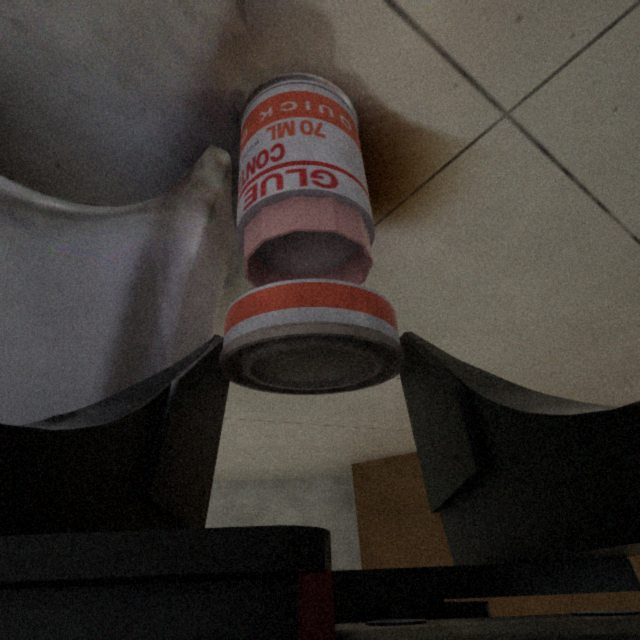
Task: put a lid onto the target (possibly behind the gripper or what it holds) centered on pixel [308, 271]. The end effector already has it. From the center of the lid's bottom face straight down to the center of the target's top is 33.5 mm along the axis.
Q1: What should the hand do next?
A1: Shift the lid 11.5 mm away from the camera. Then push it straight on.

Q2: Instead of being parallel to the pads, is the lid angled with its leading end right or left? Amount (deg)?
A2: 0°
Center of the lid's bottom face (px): (311, 323)
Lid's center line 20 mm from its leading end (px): (313, 370)
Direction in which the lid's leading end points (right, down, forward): [-0.04, -0.90, 0.44]
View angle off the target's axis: 56°
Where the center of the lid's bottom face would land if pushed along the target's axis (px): (307, 256)
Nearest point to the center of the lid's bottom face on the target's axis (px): (312, 335)
